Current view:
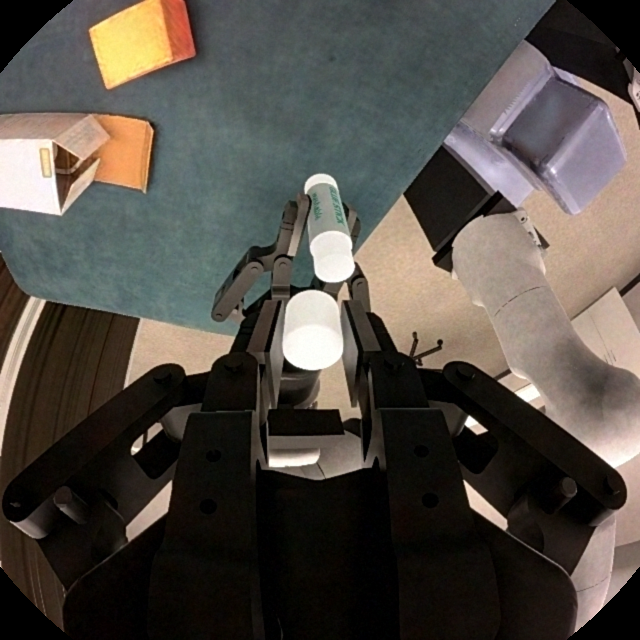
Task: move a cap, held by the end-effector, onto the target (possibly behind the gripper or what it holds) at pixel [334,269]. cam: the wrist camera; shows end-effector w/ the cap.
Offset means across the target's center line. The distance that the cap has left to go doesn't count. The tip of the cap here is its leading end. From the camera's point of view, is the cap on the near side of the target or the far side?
The near side.
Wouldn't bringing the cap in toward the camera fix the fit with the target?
No
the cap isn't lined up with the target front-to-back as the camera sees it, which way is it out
forward, toward the camera
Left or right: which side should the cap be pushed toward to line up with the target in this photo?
right
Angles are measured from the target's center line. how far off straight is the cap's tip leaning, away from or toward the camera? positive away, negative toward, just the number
+20°
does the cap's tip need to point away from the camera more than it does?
no
